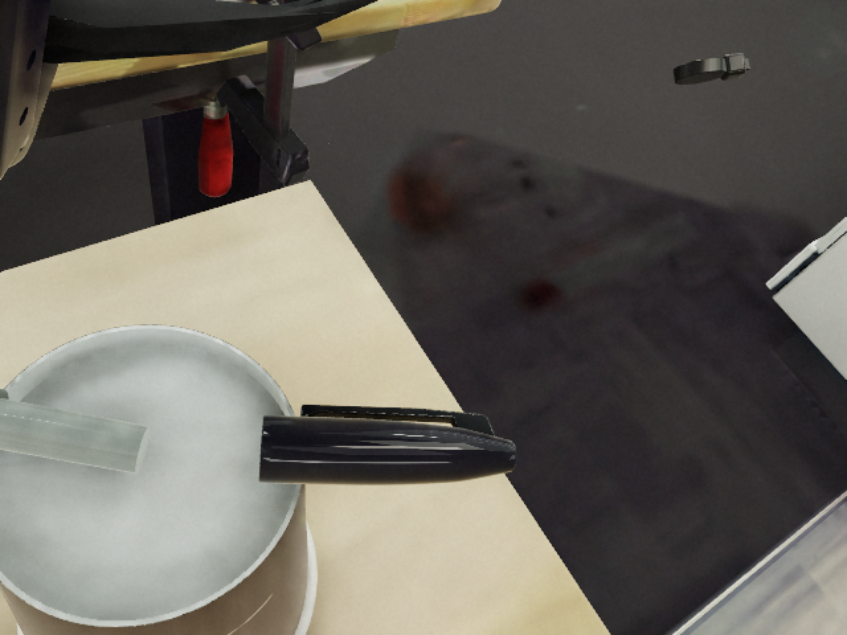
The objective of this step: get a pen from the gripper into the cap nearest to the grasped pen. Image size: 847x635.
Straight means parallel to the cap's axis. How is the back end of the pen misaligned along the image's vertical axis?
Tilted up
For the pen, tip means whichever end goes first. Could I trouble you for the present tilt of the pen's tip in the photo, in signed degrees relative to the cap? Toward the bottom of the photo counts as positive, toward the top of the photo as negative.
+9°
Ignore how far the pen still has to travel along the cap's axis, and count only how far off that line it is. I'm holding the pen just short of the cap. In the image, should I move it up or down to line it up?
up
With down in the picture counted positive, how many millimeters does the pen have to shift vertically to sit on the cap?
-0.8 mm
